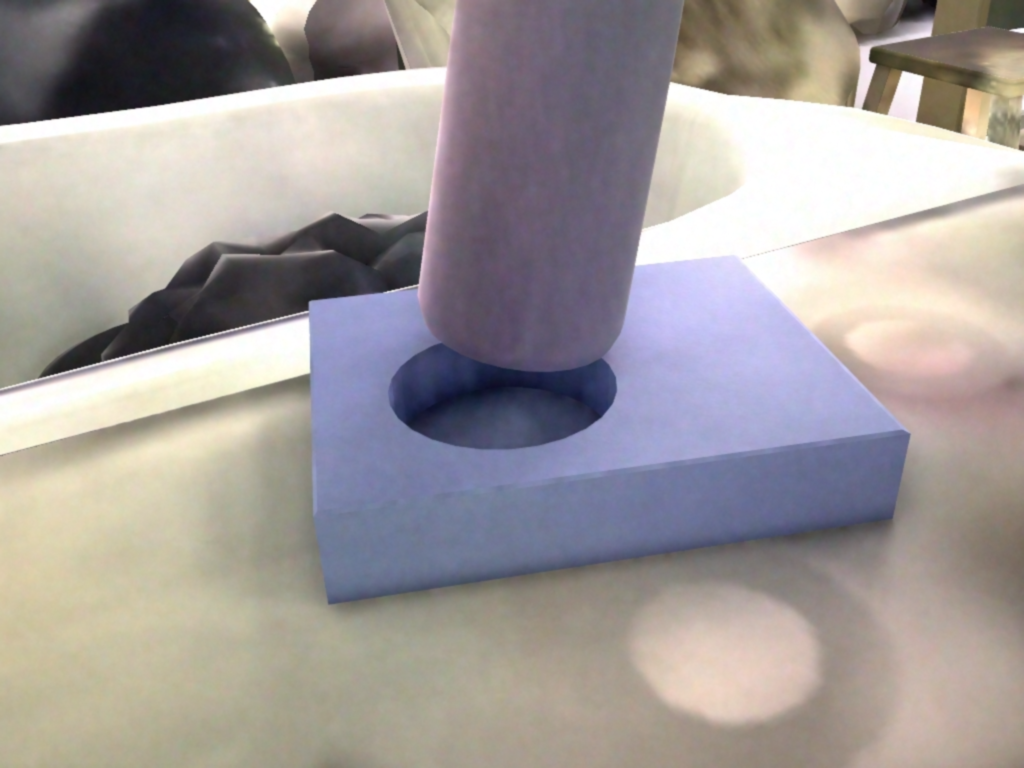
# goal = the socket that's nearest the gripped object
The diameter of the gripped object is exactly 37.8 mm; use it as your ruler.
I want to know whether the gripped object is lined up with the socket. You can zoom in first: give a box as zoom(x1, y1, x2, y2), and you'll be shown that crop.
zoom(200, 50, 810, 660)
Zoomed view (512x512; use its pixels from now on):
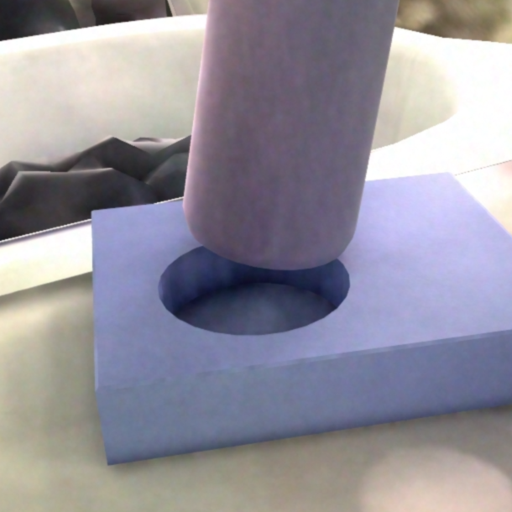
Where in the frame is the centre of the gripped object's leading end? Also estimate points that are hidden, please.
x=267, y=229
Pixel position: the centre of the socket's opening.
x=253, y=280
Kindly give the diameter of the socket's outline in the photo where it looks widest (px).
192
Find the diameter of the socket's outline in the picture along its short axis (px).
99
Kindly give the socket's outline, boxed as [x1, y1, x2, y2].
[157, 236, 349, 335]
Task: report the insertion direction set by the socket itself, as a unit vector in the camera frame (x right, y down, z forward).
[0.03, 0.86, 0.51]
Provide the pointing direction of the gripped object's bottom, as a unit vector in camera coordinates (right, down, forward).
[-0.13, 0.85, 0.52]
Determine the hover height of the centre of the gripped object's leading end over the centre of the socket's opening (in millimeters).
4.9
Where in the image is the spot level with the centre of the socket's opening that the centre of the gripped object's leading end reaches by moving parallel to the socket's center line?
x=267, y=249
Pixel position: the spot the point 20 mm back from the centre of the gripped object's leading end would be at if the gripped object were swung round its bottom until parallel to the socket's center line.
x=264, y=144
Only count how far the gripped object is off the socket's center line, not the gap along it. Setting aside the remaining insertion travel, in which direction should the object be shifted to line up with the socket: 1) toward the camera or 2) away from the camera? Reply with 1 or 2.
1
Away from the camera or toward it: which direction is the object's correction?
Toward the camera.
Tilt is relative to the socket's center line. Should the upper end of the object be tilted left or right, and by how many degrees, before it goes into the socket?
Left, 10 degrees
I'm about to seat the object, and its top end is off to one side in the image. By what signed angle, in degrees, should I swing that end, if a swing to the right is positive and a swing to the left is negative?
-10°
